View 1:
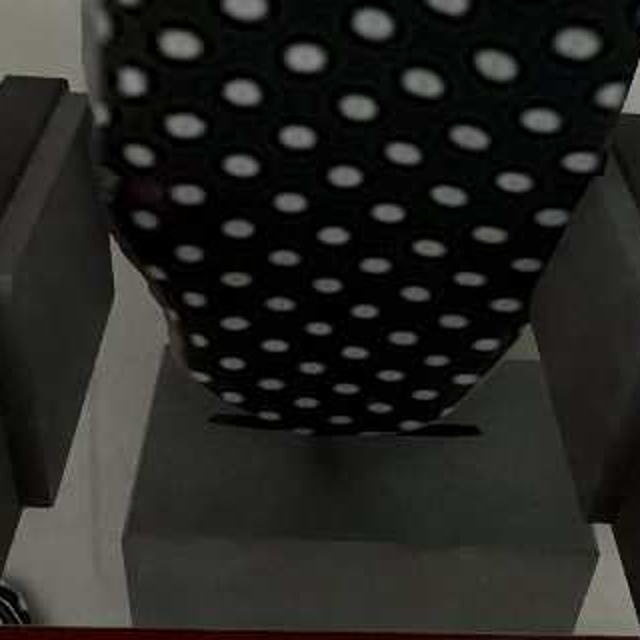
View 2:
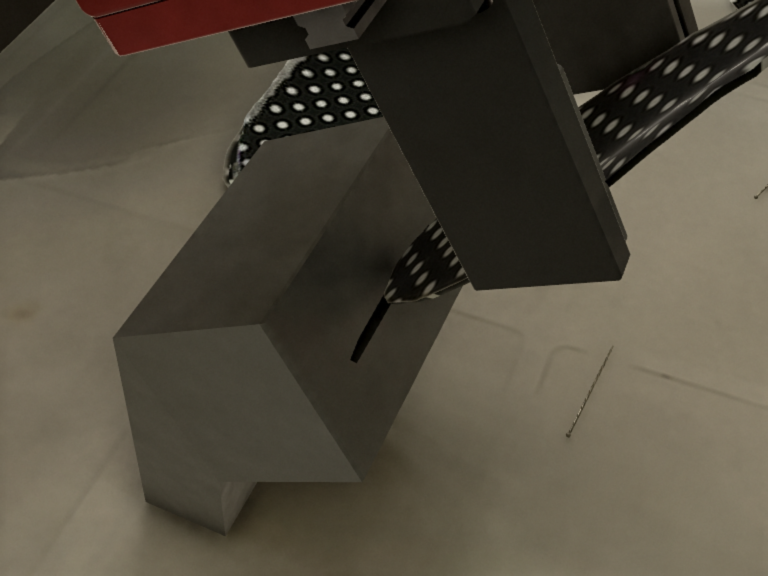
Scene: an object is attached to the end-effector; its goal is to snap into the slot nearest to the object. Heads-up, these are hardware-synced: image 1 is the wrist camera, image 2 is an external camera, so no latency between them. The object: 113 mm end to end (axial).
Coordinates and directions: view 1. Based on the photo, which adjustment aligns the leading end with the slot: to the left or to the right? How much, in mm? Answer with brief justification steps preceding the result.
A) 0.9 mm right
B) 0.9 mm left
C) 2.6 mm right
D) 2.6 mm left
Leading end at [330, 434], slot at [346, 426]
Gap along the axis ≈ 0.7 mm
Pushed straight in, it lands at [330, 437]
Its miss has a component of 15.5 px to the left
Scale that way ≈ 5.9 px/mm
Offset = 15.5 / 5.9 = 2.6 mm
Answer: C

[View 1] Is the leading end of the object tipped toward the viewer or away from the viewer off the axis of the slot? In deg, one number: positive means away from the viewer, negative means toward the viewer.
+22

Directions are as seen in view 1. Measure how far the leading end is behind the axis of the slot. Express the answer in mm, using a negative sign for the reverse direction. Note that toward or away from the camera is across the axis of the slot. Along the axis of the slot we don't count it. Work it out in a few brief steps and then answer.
View 1: leading end at [330, 434], slot at [346, 426]
View 2: leading end at [394, 272], slot at [392, 289]
Let g be the gap along the axis, d the offset away from view 1's camera, and s the offset to the right in view 1
s ≈ -2.6 mm
In view 1 it looks -1.5 mm out along the axis: 0.72 g + 0.7 d + 0.01 s = -1.5
In view 2 it looks -3.9 mm across the axis (down is positive): 0.82 d + 0.58 s = -3.9
Solving: g = 0.8 mm, d = -2.9 mm
Answer: -2.9

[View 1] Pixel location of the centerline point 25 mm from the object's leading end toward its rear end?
[335, 367]

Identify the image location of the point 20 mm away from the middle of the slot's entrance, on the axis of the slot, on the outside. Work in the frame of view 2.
[469, 281]

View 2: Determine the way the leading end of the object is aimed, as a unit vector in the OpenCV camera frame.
[-0.60, 0.37, 0.71]

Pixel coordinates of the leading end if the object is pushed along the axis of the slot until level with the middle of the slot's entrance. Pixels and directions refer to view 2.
[392, 272]
